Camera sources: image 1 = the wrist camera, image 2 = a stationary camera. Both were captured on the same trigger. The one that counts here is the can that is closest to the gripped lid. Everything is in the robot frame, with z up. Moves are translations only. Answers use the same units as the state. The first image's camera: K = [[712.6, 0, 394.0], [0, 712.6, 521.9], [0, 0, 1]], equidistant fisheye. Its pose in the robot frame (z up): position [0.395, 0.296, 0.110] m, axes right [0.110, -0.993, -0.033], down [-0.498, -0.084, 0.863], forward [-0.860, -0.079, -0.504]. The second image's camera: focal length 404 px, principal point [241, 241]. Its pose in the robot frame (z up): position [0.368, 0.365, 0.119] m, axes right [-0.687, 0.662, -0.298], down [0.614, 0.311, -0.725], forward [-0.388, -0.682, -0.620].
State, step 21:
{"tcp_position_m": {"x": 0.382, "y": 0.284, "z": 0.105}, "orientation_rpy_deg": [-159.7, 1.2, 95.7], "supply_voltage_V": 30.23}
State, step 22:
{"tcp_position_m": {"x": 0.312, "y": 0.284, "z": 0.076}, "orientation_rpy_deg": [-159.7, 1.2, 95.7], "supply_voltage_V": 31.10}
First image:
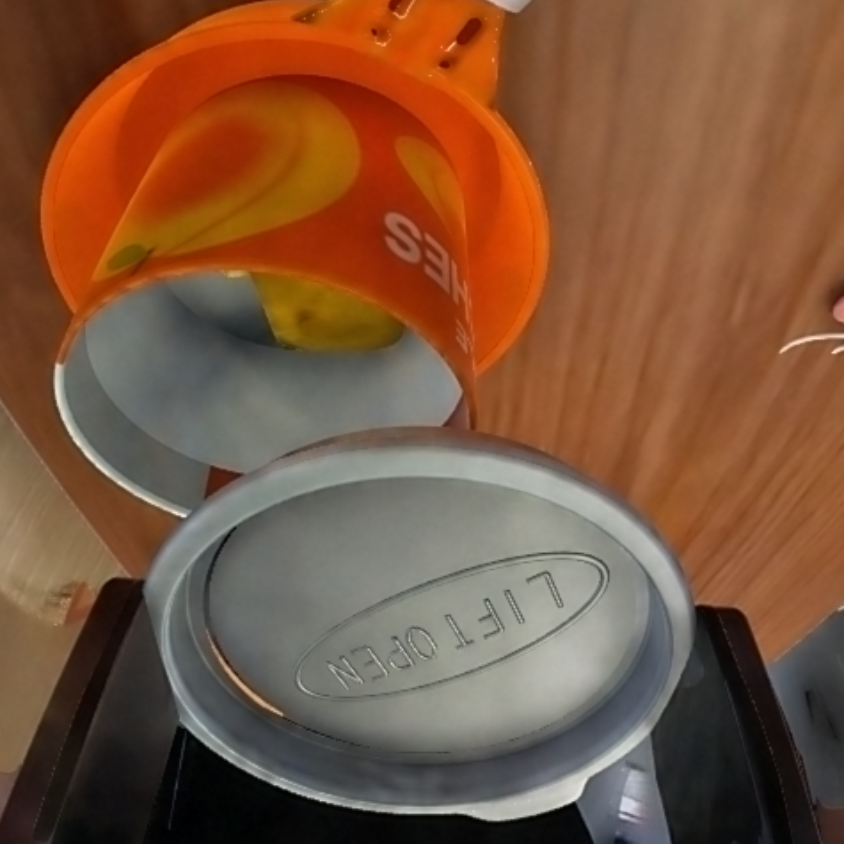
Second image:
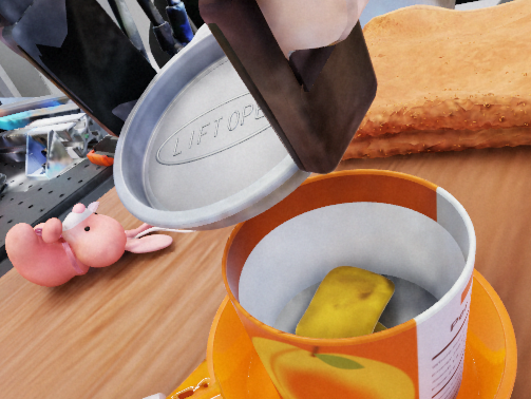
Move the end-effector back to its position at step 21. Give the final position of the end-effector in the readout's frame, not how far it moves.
{"x": 0.382, "y": 0.284, "z": 0.105}
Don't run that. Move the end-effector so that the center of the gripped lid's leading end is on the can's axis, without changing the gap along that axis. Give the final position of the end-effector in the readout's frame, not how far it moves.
{"x": 0.310, "y": 0.308, "z": 0.076}
